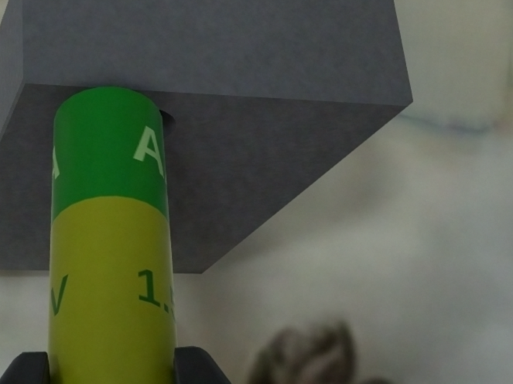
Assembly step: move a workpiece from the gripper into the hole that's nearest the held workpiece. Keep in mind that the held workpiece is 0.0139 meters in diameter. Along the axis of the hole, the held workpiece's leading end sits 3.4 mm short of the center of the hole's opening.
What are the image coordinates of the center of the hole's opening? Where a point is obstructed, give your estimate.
x=116, y=127

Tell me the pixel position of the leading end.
x=107, y=115

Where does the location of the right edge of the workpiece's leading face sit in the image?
x=161, y=113

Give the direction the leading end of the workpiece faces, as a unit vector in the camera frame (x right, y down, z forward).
[0.00, -0.68, 0.73]

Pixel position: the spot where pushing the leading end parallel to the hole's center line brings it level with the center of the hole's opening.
x=106, y=91

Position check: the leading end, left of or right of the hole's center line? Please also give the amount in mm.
1 mm left

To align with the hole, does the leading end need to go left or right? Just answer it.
right

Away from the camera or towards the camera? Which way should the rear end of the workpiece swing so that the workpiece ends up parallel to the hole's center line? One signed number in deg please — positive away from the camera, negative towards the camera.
19

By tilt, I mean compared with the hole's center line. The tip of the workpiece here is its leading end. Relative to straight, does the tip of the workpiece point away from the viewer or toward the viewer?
away

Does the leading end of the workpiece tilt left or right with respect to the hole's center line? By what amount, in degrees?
1° right

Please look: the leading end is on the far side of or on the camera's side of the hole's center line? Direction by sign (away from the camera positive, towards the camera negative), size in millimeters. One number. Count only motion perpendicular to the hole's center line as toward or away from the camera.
-13

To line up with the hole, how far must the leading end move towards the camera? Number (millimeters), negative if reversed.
-13
